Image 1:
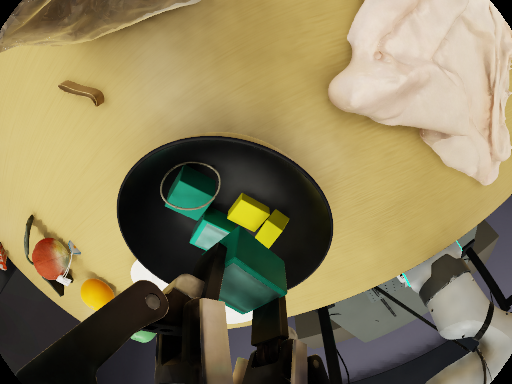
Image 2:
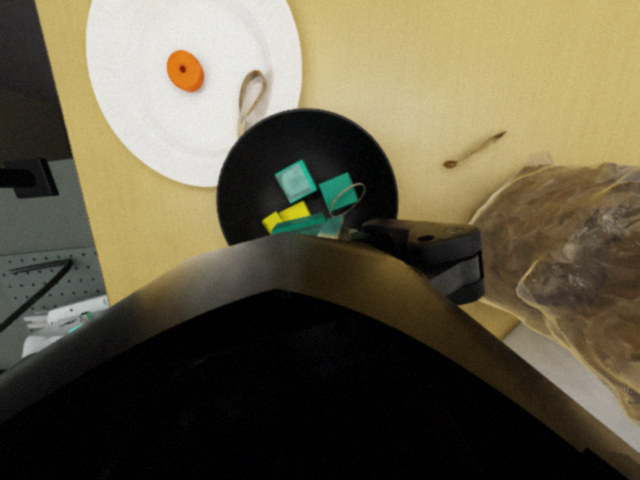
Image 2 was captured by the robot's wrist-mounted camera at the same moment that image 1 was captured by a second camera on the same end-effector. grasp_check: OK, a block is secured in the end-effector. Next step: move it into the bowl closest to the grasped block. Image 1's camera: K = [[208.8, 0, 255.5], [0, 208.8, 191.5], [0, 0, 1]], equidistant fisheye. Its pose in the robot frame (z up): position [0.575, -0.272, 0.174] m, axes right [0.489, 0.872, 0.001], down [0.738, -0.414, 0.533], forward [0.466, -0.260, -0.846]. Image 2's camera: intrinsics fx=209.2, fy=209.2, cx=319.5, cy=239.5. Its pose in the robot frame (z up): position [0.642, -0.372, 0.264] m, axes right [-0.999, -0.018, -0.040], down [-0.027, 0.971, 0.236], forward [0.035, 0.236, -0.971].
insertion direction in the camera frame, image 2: [0.04, -0.24, 0.97]
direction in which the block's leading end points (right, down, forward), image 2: [-0.06, -0.26, 0.96]
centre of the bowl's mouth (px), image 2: [305, 210]
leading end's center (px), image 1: [242, 258]
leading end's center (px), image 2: [304, 237]
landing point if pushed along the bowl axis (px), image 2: [306, 233]
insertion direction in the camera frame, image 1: [0.00, -0.53, 0.85]

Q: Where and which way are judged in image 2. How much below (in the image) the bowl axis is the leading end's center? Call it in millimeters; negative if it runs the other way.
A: +22.3

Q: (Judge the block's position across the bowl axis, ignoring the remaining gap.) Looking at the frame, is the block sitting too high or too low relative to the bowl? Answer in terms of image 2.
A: Too low
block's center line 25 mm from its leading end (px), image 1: [239, 289]
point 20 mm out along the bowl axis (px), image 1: [215, 270]

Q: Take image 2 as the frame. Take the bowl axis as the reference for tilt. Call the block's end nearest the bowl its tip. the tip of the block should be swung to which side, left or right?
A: right

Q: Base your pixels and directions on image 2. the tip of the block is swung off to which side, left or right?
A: left
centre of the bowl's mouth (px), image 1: [219, 248]
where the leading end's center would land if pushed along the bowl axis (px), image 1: [244, 238]
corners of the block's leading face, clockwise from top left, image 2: [276, 223], [322, 212], [331, 251], [287, 262]

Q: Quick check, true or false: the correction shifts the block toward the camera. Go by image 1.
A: False

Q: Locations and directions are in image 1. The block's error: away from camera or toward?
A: Toward the camera.
